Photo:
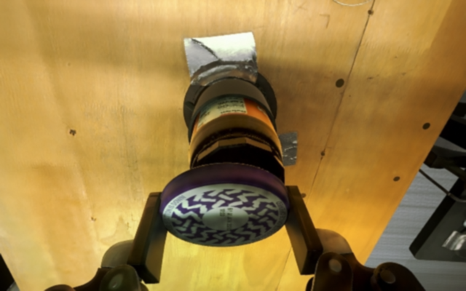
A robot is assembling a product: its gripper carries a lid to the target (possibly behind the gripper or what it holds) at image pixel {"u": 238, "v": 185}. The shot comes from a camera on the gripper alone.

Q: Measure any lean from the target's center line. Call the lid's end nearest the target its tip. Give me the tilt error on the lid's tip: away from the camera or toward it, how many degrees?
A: Toward the camera, 16°
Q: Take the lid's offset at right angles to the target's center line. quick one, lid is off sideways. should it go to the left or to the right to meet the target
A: to the right
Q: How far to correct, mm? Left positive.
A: -8 mm
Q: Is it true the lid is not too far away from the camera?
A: Yes
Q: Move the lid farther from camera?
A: Yes
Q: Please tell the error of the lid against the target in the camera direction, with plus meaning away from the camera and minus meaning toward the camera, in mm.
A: -5 mm
